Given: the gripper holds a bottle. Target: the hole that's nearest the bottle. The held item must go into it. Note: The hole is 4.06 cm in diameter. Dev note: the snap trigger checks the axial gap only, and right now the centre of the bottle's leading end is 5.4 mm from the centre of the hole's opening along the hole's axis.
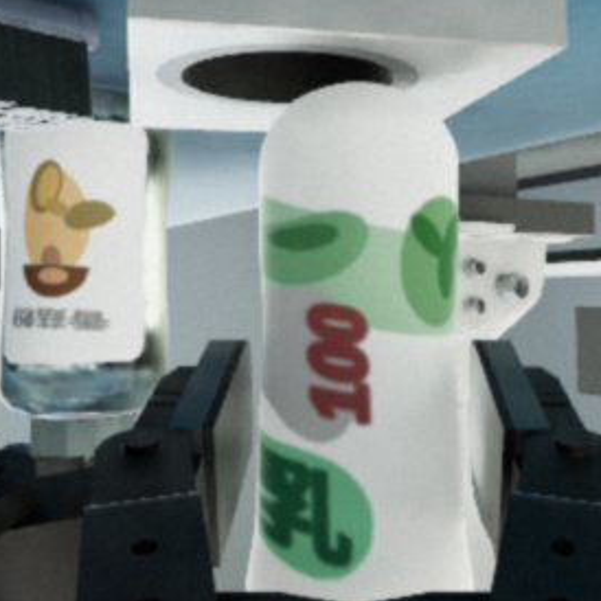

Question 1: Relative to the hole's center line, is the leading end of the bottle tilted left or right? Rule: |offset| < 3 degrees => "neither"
neither

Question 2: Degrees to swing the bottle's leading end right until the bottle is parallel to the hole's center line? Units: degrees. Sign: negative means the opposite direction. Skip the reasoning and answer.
-1

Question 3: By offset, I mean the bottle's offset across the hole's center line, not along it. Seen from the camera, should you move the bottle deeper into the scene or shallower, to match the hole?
Deeper

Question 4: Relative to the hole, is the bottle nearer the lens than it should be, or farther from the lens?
Nearer

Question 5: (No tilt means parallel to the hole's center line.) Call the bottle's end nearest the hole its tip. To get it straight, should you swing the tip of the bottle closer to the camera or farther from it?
closer

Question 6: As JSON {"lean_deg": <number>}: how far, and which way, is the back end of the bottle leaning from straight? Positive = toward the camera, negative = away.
{"lean_deg": 13}

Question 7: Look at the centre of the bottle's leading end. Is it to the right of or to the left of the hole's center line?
Right
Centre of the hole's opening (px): (289, 80)
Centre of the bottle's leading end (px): (358, 103)
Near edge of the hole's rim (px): (284, 50)
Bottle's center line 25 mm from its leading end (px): (359, 230)
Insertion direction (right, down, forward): [-0.01, -1.00, 0.07]
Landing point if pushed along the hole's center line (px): (358, 74)
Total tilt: 13 degrees
